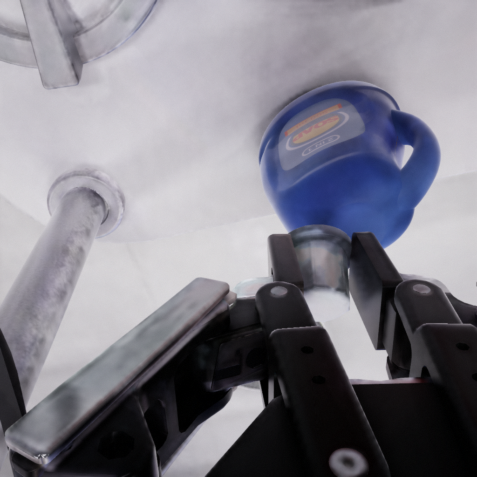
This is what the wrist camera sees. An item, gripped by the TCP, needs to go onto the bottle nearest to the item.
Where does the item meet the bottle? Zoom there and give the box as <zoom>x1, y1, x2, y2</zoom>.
<zoom>130, 120, 420, 410</zoom>
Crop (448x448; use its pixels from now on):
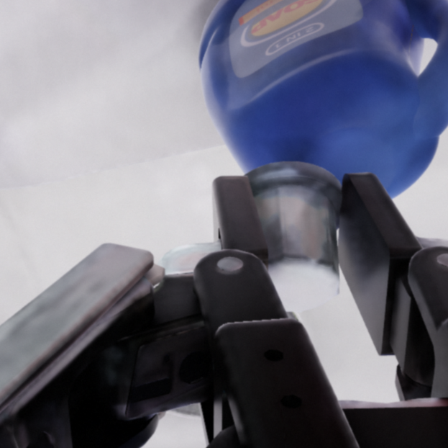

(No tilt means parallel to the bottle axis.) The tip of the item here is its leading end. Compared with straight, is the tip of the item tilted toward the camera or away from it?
The tip is tilted 13.8° toward the camera.

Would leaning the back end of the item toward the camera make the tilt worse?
No
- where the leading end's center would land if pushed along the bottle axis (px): (279, 170)
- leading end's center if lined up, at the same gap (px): (361, 199)
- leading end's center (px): (285, 199)
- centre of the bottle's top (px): (350, 169)

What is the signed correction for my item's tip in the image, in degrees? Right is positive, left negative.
-6.9°

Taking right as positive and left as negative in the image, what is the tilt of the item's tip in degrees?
6.9°
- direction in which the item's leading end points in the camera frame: [0.04, -0.74, 0.67]
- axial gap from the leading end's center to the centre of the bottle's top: 12.9 mm
